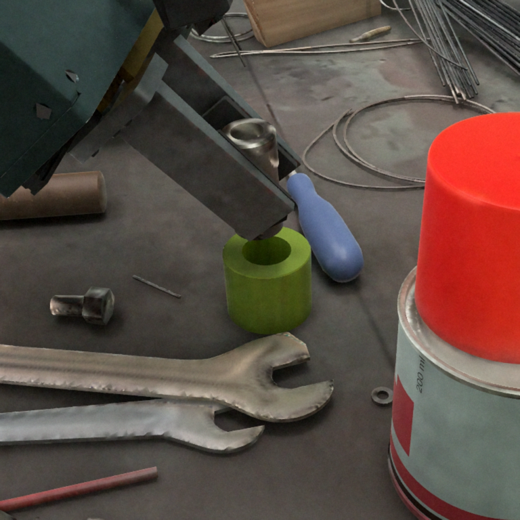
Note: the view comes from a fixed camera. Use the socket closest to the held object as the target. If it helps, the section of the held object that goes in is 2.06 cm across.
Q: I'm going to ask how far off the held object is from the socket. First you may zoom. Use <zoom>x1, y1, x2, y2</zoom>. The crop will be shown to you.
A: <zoom>90, 70, 390, 370</zoom>
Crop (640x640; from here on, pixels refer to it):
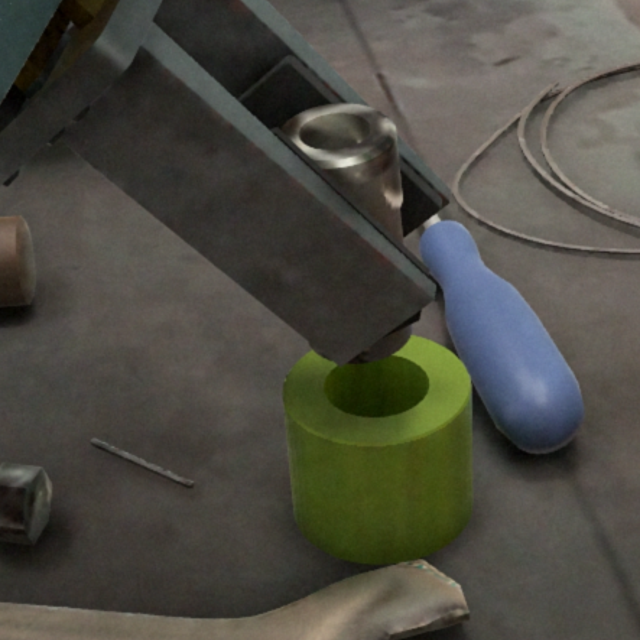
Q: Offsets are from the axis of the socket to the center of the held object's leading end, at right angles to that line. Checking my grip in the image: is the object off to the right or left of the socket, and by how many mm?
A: Left, 2.7 mm
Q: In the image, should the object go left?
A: No
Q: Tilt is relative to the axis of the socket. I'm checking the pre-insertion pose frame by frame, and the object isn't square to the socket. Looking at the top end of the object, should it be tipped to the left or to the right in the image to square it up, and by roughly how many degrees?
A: To the right, about 3°
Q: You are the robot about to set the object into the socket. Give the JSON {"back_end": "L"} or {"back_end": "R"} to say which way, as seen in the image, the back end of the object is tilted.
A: {"back_end": "L"}
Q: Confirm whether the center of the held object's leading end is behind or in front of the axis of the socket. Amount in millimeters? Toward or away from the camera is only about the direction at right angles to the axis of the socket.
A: In front, 9.2 mm
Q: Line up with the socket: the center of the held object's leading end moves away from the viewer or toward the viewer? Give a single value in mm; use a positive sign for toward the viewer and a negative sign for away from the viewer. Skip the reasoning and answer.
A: -9.2
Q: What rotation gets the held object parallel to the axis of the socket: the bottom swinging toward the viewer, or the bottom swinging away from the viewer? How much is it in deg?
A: Toward, 2°
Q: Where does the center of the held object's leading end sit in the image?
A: (359,331)
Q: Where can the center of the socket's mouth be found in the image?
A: (376,385)
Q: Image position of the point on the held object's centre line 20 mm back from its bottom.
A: (349,245)
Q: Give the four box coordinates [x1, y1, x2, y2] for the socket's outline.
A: [323, 354, 429, 417]
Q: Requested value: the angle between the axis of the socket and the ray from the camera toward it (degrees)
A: 54°
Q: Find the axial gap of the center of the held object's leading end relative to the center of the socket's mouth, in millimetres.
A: 19.9 mm
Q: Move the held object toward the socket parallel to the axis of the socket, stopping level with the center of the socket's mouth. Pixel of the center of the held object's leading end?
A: (364,413)
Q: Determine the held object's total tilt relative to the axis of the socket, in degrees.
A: 3°
